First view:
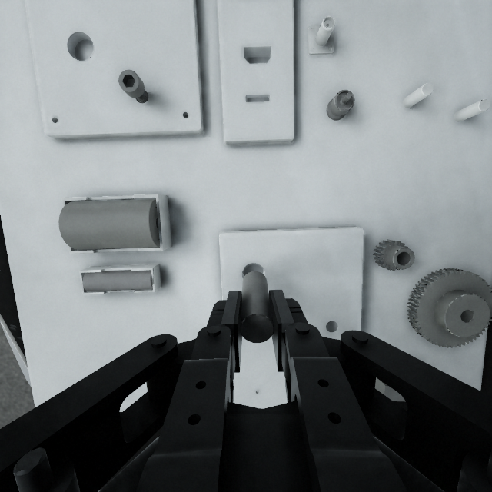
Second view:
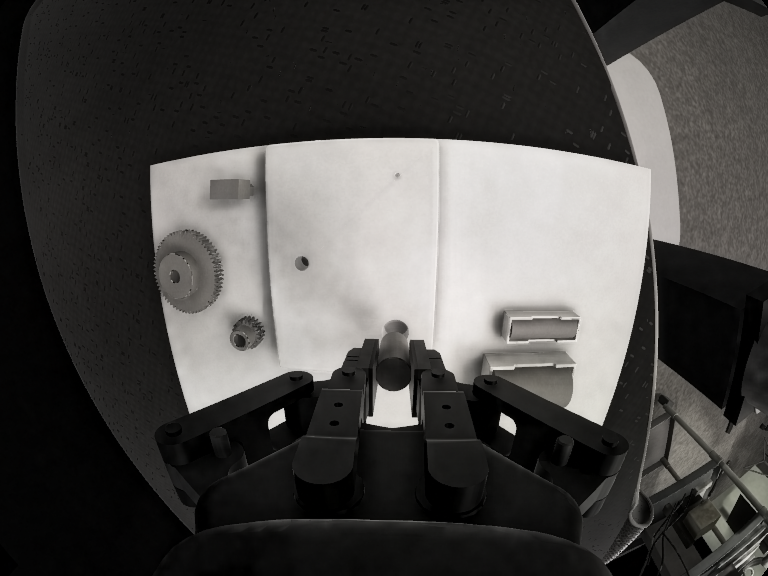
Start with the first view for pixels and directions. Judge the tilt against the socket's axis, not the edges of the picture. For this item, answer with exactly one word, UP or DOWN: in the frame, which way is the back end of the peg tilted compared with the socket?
DOWN
